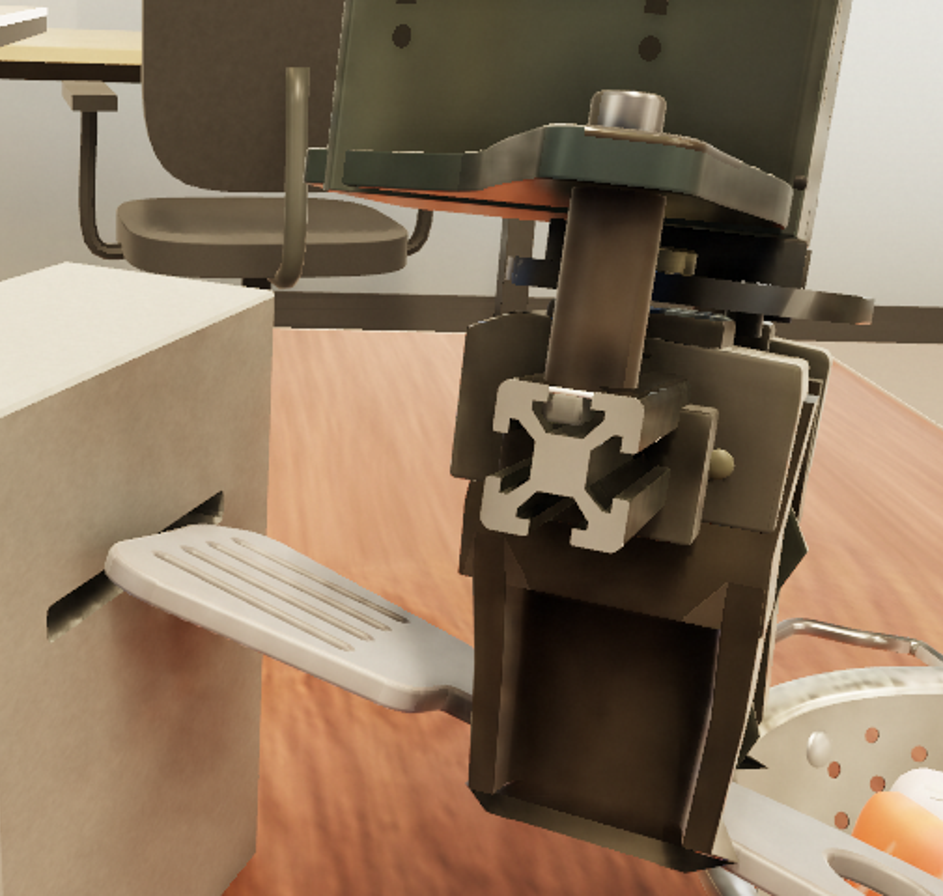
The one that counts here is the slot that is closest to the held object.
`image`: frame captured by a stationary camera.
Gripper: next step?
Tilt the held object's rear end 12 degrees up in the image and 4 degrees towards the camera, pivoting on its leading end. Roll it 17 degrees counterclockwise, as seen from its rear end. Shift the held object 3 mm down in the image and 1 mm towards the camera. Then push it straight in.
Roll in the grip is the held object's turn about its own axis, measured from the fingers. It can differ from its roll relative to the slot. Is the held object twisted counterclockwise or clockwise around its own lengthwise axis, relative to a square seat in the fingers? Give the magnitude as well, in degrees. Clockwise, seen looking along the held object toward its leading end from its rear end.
clockwise, 5 degrees
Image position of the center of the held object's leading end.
(156, 538)
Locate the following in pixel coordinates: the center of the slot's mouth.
(144, 559)
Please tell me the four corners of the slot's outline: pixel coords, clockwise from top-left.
(46, 608), (223, 488), (223, 519), (47, 646)
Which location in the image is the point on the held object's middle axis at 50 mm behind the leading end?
(537, 727)
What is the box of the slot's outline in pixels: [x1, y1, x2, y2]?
[46, 488, 223, 646]
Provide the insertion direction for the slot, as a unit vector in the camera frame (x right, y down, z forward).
[-0.90, -0.17, 0.40]
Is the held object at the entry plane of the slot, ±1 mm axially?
yes
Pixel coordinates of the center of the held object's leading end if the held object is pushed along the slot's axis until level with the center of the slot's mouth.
(152, 537)
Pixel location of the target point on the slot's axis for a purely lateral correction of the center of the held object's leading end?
(148, 560)
